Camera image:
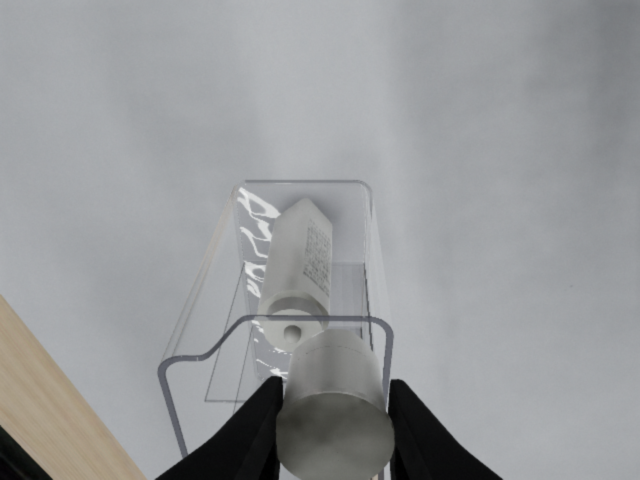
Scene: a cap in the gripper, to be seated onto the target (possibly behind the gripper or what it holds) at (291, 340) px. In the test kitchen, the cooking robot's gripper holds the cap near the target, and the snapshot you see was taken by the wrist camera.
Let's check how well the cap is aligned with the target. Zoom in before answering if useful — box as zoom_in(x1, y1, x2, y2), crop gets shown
zoom_in(200, 180, 500, 480)
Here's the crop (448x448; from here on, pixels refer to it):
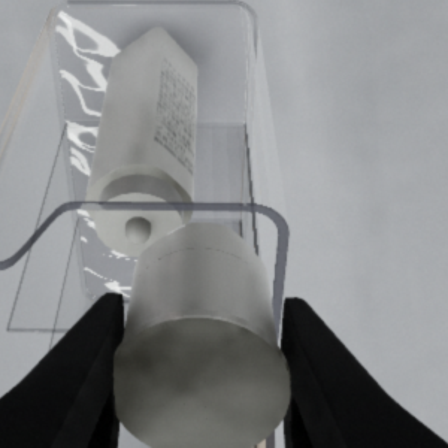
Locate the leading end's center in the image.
[200, 280]
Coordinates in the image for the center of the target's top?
[136, 239]
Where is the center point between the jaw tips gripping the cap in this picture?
[202, 325]
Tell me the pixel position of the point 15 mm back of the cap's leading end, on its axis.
[199, 338]
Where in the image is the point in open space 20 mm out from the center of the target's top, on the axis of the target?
[128, 317]
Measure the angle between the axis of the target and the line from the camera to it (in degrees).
46
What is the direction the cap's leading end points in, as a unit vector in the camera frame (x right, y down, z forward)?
[0.04, -0.36, 0.93]
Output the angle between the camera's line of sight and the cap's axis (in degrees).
37
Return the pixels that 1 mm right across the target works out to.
4.7
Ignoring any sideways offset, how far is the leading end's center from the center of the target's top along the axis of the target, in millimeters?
20 mm
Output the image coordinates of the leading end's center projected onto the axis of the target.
[128, 315]
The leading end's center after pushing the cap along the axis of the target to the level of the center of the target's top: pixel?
[201, 204]
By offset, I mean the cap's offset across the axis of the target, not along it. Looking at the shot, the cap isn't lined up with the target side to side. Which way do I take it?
Left
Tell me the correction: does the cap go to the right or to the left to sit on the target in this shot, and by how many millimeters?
To the left, 13 millimeters
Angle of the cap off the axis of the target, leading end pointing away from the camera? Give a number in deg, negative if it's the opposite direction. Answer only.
12
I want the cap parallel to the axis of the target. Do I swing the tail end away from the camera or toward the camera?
Away
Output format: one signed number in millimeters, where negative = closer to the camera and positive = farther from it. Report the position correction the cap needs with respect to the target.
11
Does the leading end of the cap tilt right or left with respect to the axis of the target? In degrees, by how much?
1 deg right
